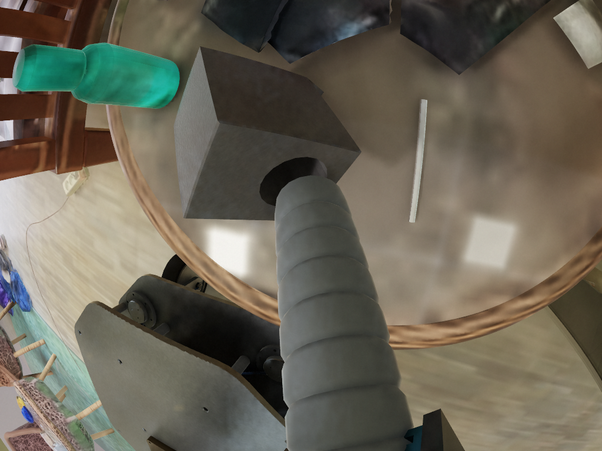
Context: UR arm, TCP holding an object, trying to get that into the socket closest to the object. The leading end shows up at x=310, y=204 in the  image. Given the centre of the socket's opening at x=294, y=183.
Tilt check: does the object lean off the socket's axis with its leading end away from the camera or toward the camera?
away
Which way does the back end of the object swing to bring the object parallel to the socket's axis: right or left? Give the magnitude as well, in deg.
right, 9°
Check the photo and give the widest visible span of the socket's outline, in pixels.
71 px
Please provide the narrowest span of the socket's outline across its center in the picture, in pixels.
43 px
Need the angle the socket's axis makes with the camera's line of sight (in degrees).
53°
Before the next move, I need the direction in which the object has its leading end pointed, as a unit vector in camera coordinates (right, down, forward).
[-0.09, -0.66, 0.75]
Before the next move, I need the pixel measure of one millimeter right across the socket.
2.6
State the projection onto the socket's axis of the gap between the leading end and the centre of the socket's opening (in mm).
11.6 mm
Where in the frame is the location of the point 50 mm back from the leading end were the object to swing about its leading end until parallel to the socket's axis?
x=369, y=335
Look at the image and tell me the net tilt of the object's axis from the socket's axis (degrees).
22°
